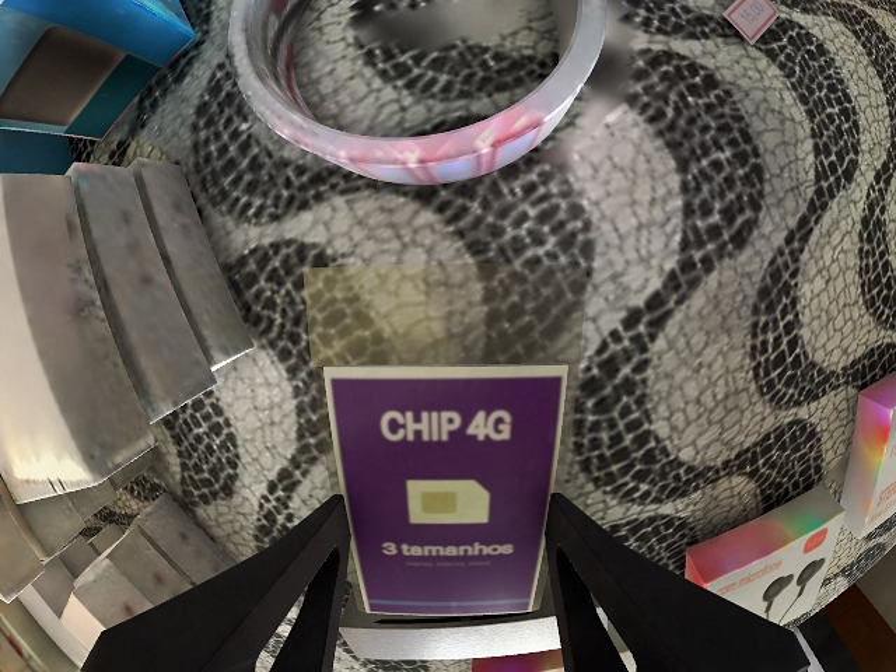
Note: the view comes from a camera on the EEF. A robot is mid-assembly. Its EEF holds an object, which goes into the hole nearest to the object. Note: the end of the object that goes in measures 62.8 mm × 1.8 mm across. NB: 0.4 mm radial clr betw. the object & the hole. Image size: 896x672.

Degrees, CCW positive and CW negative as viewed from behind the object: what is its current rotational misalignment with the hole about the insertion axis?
5°
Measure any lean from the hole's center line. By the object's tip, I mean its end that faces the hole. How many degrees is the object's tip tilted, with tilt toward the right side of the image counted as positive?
-11°
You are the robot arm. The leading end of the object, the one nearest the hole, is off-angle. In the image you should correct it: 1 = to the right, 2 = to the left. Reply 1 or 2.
1
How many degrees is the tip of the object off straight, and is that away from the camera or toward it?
7°, away from the camera
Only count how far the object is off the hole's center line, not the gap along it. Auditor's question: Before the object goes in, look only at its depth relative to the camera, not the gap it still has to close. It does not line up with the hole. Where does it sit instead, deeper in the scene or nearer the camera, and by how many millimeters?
Nearer the camera, 9.5 mm
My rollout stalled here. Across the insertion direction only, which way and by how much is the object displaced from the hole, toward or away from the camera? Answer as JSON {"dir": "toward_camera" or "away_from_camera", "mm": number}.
{"dir": "toward_camera", "mm": 9.5}
